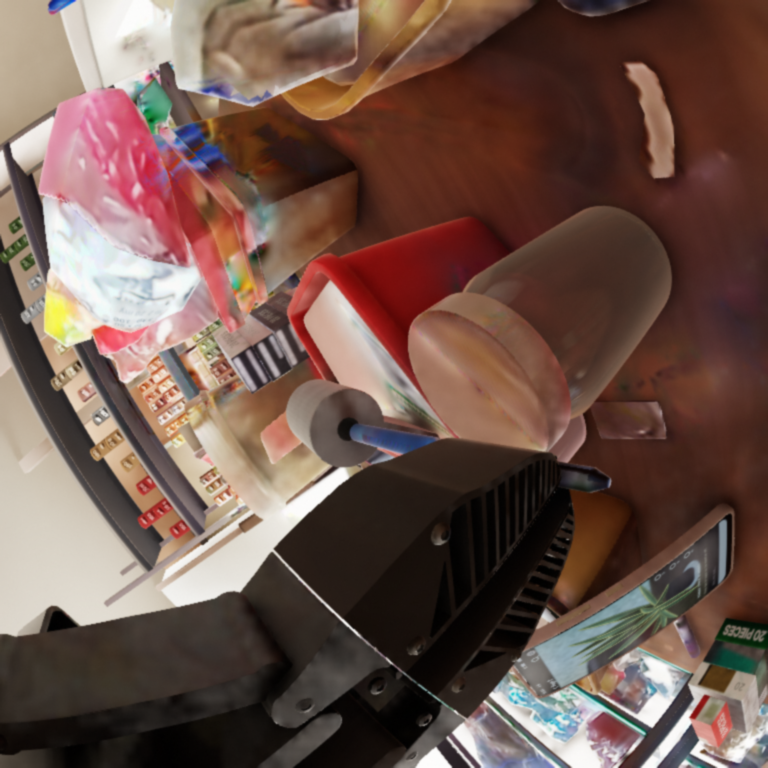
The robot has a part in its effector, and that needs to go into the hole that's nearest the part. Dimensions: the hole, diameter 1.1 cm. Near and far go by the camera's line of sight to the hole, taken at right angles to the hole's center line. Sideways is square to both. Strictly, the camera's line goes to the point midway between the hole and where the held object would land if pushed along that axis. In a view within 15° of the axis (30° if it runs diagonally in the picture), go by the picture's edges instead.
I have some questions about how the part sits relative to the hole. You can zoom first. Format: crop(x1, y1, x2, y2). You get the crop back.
crop(300, 380, 400, 480)
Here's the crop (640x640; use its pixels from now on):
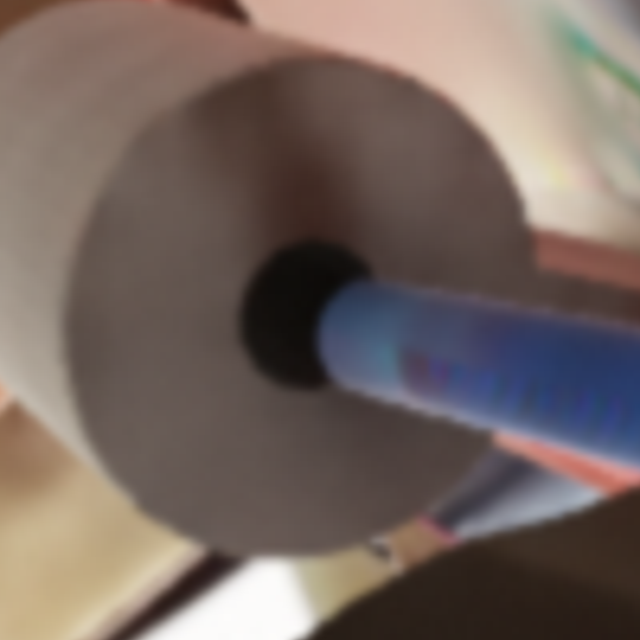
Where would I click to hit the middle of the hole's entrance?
[311, 315]
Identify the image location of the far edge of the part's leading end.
[387, 351]
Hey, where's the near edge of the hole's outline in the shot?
[248, 280]
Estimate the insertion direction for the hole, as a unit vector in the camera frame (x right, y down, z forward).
[-0.46, -0.10, 0.88]
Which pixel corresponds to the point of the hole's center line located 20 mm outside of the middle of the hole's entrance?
[429, 381]
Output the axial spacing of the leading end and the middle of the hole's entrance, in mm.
0.9
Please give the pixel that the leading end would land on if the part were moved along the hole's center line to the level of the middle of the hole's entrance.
[345, 328]
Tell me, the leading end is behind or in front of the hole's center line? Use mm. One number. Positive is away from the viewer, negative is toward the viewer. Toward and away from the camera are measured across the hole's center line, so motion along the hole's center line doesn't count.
2.8
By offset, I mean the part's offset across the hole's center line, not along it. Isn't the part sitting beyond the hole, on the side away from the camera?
Yes
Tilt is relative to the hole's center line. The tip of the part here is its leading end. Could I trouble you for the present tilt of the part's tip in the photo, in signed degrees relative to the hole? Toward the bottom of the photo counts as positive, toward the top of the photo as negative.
+8°
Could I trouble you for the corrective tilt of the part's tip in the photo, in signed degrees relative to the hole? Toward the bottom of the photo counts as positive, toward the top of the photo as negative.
-8°
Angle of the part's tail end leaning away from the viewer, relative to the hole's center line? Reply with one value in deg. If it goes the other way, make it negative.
4
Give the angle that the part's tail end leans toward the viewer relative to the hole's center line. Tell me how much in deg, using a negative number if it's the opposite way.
-4
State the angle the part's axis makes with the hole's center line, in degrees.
9
